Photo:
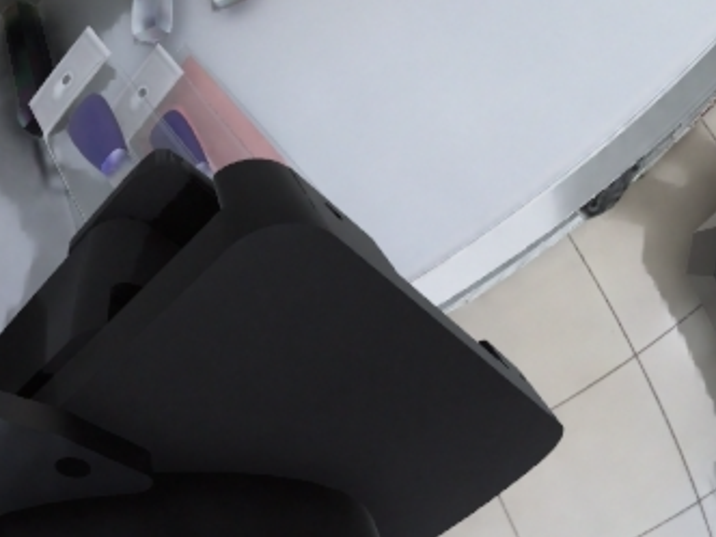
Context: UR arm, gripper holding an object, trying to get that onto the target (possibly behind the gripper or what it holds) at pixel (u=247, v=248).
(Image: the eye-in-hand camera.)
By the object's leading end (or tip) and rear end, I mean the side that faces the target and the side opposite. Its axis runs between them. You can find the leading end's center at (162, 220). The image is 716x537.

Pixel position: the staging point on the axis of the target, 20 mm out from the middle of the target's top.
(214, 245)

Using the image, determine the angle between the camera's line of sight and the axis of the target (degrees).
32

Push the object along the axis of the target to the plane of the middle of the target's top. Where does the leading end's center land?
(228, 230)

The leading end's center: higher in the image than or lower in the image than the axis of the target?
higher

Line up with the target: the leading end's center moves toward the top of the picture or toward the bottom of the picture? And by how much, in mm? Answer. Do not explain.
5.5 mm down

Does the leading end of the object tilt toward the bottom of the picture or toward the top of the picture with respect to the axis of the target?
down

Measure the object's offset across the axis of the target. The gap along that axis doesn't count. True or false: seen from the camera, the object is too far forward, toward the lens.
False

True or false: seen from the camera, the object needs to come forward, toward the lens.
True

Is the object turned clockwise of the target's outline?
No.

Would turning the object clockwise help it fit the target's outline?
Yes.

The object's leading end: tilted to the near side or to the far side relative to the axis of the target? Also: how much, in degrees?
2° to the far side

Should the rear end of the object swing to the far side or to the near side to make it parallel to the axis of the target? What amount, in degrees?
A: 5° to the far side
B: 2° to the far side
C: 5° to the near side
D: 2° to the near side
B
